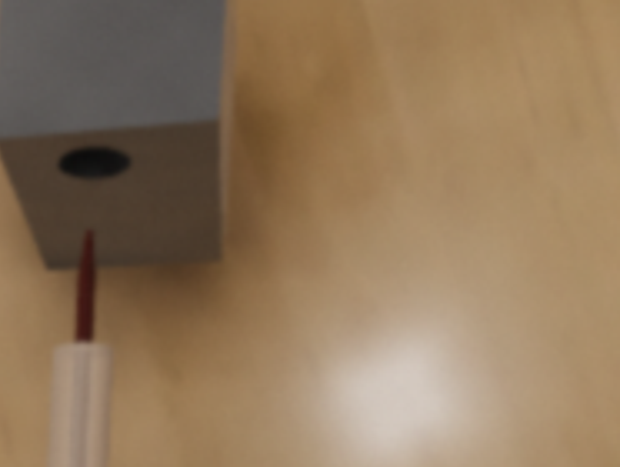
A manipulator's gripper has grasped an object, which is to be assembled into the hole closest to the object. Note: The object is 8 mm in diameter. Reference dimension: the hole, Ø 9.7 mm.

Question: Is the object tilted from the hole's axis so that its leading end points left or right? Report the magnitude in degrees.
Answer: 0 degrees
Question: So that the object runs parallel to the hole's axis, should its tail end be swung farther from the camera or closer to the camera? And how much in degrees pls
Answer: 0 degrees
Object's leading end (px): [89, 231]
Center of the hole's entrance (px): [94, 163]
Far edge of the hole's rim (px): [93, 178]
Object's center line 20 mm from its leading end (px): [81, 380]
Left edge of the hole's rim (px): [57, 164]
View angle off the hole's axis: 66 degrees
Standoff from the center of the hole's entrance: 9.7 mm
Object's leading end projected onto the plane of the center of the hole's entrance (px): [93, 158]
